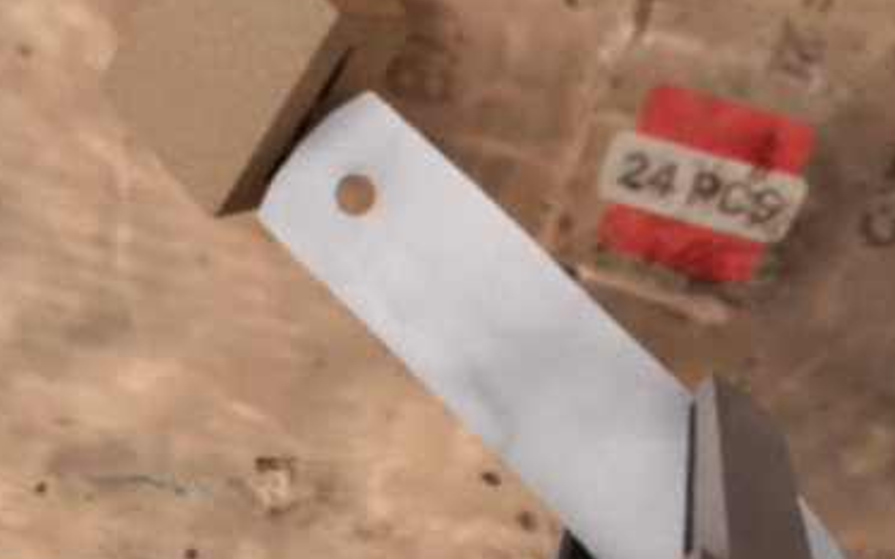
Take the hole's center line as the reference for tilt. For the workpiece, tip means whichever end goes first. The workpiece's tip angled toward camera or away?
toward

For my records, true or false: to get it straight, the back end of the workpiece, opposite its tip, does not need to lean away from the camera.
True

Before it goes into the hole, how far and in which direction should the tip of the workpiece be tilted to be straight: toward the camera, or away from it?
5° away from the camera

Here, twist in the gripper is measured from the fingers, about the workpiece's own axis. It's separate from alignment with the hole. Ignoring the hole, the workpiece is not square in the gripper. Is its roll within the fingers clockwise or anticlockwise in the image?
Clockwise

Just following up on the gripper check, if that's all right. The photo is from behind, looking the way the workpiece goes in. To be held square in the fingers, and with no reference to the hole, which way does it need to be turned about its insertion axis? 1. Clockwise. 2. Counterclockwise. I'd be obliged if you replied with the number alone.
2

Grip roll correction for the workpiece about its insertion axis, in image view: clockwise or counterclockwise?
counterclockwise

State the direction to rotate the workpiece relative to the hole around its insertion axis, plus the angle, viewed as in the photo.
counterclockwise, 21°

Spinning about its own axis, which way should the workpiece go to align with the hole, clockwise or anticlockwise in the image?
It should go anticlockwise.

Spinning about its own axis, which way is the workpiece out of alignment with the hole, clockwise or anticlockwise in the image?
It's out clockwise.

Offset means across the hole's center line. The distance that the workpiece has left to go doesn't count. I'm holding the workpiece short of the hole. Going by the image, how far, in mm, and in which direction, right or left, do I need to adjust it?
3.9 mm, right

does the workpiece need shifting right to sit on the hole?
yes

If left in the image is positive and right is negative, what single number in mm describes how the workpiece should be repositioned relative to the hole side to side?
-3.9 mm
